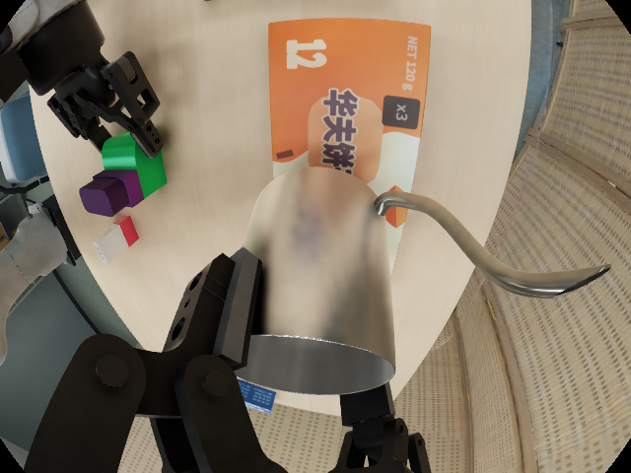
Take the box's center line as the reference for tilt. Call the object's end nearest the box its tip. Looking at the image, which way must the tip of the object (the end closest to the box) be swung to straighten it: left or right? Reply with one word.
right

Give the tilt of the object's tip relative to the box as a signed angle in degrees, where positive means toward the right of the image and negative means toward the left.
-9.0°

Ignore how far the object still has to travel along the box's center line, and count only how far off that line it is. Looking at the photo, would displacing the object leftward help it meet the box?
No

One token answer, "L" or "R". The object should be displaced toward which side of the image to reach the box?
R

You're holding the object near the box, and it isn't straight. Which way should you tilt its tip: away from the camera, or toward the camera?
away

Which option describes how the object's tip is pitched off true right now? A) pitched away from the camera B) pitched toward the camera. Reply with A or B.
B

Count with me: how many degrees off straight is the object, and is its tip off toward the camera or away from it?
5.9 degrees, toward the camera.
